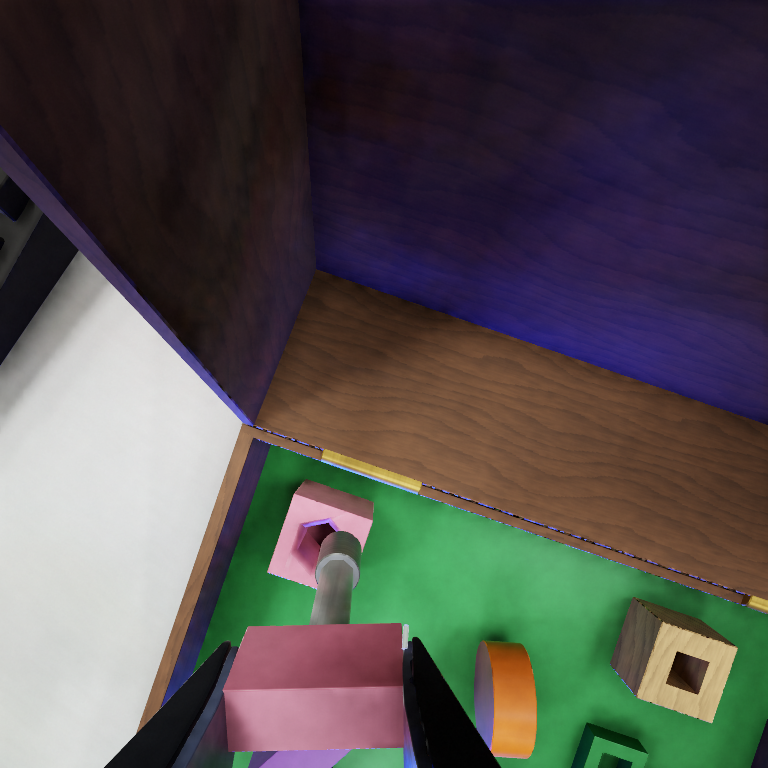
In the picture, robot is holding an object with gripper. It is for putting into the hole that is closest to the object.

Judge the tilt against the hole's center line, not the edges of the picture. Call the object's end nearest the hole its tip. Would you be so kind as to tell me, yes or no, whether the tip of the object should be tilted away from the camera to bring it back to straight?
Yes
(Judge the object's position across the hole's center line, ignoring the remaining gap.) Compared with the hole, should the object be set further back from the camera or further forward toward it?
Further back
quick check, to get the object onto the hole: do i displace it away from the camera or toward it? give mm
away from the camera, 7 mm
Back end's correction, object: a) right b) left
b
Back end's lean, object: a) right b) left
a
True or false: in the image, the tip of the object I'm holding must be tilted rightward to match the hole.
True
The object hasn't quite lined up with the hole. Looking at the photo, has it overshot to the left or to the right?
It has overshot to the right.
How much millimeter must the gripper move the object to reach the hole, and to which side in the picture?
6 mm to the left
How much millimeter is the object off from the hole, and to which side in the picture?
6 mm to the right
